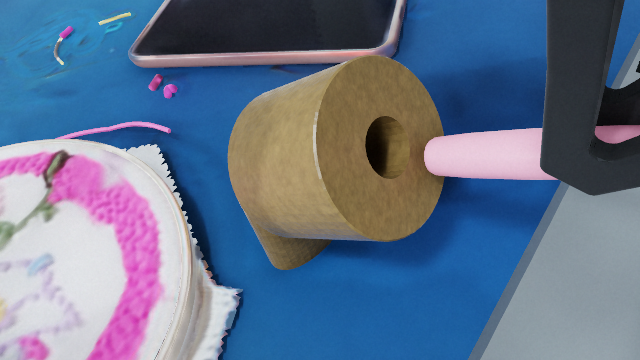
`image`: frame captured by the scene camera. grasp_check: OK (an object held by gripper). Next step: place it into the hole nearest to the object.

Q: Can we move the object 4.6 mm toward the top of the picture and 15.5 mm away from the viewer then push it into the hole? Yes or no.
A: No. That move goes the wrong way. Tilt the object's back end 6° toward the top of the picture and 5° toward the viewer, pivoting on its leading end. Shift the object 4.6 mm toward the top of the picture and 15.5 mm toward the viewer. Then push it straight in.
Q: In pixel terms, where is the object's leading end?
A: [433, 156]
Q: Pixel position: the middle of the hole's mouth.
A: [388, 147]
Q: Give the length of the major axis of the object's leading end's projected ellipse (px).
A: 38 px
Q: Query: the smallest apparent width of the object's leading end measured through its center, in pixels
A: 21 px
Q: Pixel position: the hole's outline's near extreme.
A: [365, 150]
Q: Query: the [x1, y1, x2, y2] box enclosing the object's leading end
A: [422, 137, 444, 175]
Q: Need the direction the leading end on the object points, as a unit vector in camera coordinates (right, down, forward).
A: [-0.70, -0.02, 0.71]
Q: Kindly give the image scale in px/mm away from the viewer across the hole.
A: 2.4
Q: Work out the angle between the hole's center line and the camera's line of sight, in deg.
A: 47°
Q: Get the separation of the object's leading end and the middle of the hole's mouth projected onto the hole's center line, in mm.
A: 3.7 mm
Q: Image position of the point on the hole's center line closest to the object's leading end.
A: [397, 145]
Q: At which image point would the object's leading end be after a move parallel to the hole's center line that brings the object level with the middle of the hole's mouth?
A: [424, 157]
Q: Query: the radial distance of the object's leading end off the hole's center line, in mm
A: 16.2 mm
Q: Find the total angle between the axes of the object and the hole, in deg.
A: 8°
